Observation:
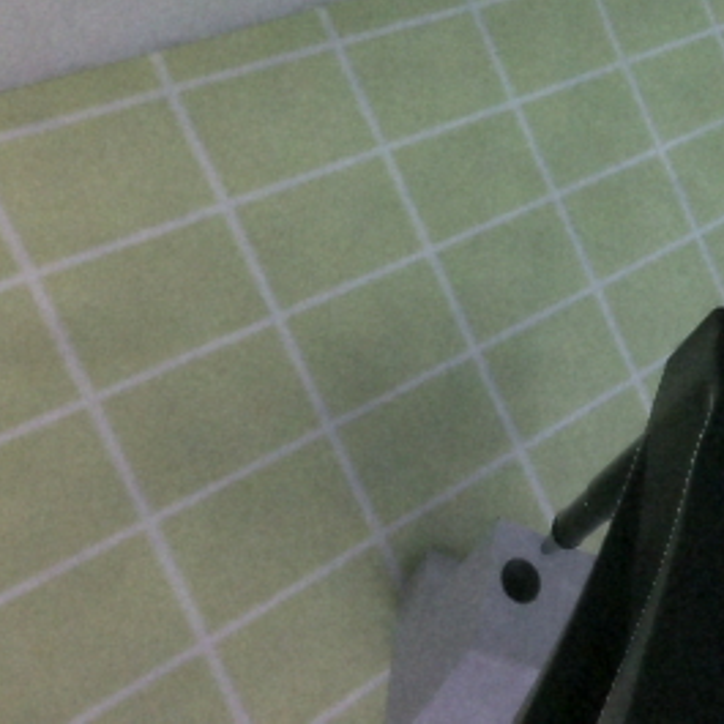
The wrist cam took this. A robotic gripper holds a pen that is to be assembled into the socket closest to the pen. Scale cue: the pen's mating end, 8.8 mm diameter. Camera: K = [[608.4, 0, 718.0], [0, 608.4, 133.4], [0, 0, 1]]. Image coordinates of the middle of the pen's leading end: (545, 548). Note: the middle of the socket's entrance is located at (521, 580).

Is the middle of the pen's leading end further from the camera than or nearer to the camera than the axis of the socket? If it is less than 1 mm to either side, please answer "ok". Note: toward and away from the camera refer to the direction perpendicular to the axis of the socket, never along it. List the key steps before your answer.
Leading end at (545, 548), socket at (521, 580)
Gap along the axis ≈ 8.8 mm
Pushed straight in, it lands at (526, 573)
Its miss has a component of 9.2 px further from the camera
Scale that way ≈ 3.52 px/mm
Offset = 9.2 / 3.52 = 2.6 mm
=> Further

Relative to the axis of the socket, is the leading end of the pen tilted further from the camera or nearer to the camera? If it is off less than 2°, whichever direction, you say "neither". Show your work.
If it were straight, the pen would be seen about 47° from end-on
It's seen about 24° from end-on
Its back end leans 47 - 24 = 23° nearer to the camera, so its leading end points further from the camera
=> Further
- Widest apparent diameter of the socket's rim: 44 px
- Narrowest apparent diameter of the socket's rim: 35 px
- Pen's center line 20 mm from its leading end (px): (576, 521)
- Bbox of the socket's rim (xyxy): [502, 559, 539, 602]
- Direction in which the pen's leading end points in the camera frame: [-0.51, 0.68, 0.53]
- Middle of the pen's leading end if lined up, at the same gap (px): (540, 555)
